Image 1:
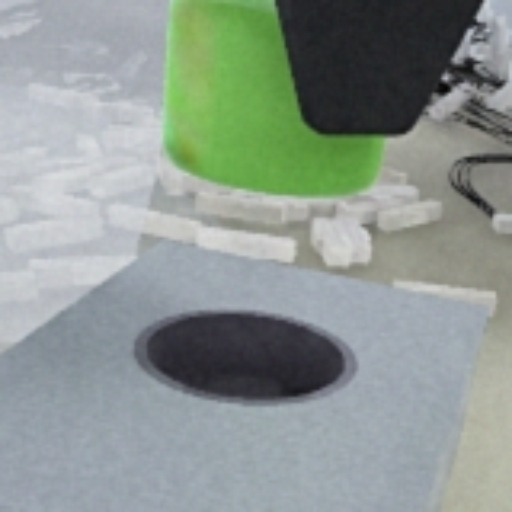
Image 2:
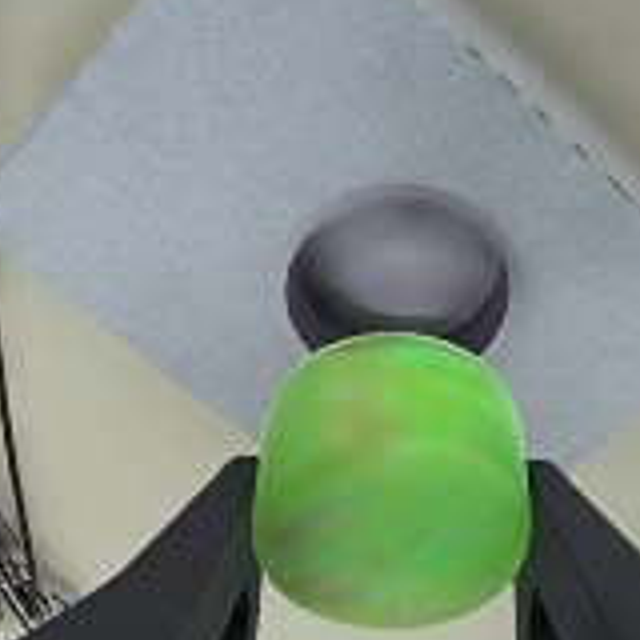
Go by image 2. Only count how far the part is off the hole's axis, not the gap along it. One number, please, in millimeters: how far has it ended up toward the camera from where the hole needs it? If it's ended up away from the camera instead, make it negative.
-2.0 mm
